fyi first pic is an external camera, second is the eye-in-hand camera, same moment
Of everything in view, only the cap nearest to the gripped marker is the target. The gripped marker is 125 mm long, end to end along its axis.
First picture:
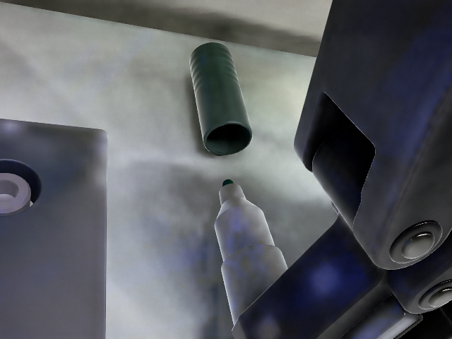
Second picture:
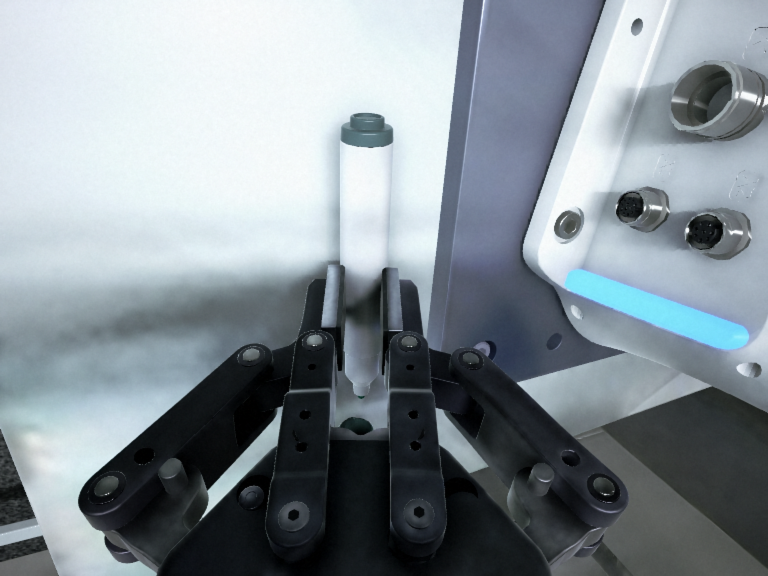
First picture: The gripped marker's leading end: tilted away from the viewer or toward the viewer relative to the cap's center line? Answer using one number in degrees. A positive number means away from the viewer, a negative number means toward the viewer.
4
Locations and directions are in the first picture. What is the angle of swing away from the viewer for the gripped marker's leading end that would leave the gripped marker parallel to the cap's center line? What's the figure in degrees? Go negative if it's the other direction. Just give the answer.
-4
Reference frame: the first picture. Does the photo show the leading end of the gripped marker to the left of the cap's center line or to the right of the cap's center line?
left
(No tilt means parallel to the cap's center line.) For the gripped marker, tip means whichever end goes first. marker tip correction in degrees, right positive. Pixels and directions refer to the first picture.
4
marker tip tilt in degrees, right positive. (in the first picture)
-4
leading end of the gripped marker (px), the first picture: [227, 181]
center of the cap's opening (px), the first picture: [228, 139]
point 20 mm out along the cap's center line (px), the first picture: [238, 187]
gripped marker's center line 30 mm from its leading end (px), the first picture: [251, 261]
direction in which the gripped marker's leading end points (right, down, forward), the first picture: [-0.22, -0.72, 0.66]
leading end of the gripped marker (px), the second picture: [361, 397]
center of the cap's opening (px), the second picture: [355, 429]
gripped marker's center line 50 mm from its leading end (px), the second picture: [363, 307]
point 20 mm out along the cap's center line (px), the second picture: [356, 395]
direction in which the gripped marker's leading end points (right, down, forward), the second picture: [-0.04, 0.85, 0.52]
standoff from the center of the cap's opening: 1.68 cm
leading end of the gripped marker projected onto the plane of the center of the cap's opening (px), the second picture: [360, 425]
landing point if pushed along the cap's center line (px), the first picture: [218, 141]
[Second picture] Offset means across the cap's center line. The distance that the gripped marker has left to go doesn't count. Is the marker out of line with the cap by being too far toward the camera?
No
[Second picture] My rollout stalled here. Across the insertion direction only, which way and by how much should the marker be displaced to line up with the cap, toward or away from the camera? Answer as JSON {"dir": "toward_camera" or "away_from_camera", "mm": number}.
{"dir": "toward_camera", "mm": 2.3}
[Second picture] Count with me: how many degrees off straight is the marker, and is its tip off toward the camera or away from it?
6 degrees, away from the camera.
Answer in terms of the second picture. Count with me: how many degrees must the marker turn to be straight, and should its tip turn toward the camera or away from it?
6 degrees, toward the camera.
